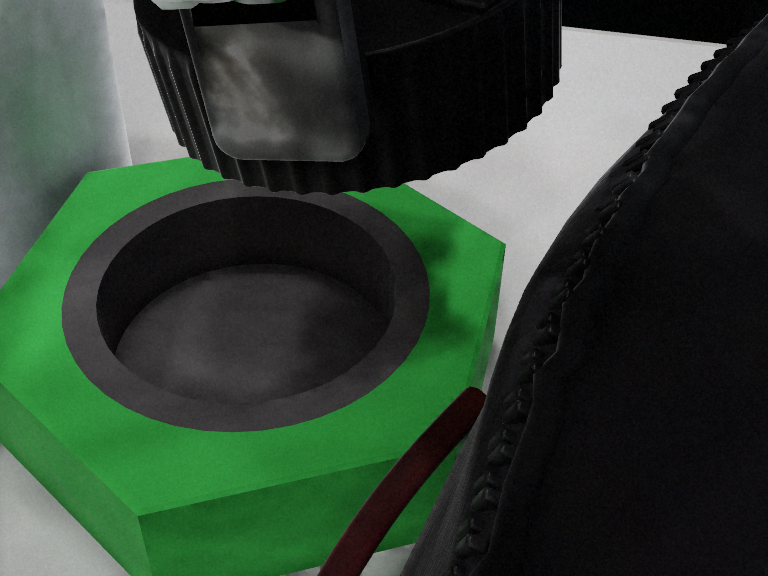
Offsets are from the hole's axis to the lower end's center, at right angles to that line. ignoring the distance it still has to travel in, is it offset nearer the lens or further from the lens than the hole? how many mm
nearer the lens, 24 mm

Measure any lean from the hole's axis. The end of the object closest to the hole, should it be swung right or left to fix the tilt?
It should be swung left.

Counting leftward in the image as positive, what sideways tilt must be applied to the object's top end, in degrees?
-8°

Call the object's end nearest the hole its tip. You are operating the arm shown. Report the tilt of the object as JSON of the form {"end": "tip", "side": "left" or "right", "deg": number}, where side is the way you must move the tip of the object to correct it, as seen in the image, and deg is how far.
{"end": "tip", "side": "left", "deg": 8}

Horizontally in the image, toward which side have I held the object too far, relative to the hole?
The right.

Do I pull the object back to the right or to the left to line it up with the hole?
left

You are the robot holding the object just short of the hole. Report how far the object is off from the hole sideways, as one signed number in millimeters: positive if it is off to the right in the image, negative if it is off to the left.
+25 mm

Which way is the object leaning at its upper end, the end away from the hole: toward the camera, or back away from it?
Back away from it
